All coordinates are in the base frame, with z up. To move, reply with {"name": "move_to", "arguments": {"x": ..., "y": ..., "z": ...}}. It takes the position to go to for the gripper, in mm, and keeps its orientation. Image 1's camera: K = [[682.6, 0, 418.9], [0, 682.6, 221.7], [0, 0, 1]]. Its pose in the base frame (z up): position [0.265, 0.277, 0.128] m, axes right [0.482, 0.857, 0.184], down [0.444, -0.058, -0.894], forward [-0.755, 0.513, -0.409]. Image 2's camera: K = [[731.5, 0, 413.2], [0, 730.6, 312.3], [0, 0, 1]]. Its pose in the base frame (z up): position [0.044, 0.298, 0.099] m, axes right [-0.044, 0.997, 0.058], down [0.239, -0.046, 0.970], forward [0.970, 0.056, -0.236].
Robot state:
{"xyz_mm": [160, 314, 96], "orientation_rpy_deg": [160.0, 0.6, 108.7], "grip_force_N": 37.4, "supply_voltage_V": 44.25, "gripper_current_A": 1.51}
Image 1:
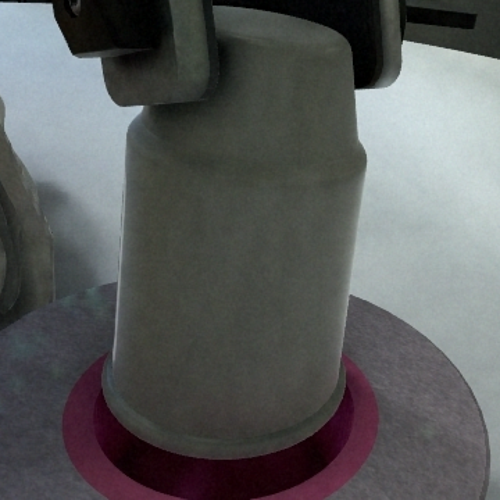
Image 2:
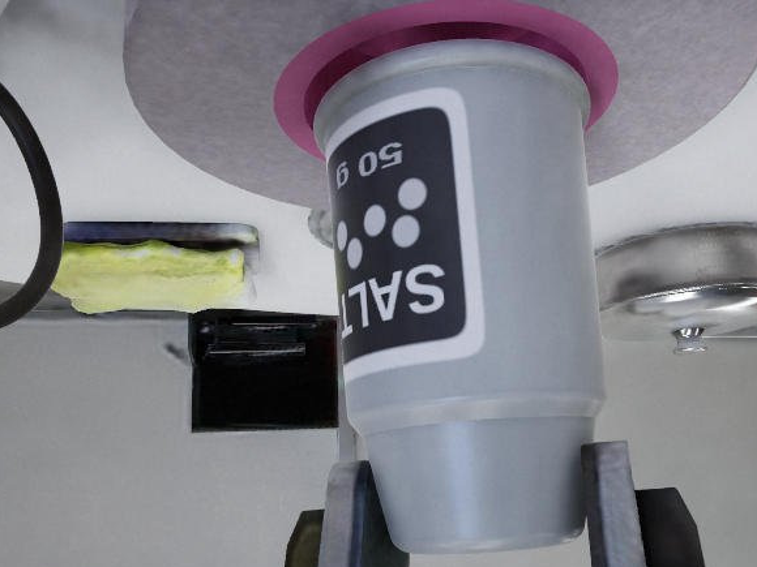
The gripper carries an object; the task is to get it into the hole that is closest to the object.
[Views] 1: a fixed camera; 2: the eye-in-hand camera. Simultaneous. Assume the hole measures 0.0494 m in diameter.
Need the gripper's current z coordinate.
96 mm
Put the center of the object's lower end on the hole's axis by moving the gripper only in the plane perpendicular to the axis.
{"name": "move_to", "arguments": {"x": 163, "y": 314, "z": 96}}
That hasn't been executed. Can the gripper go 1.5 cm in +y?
{"name": "move_to", "arguments": {"x": 160, "y": 329, "z": 96}}
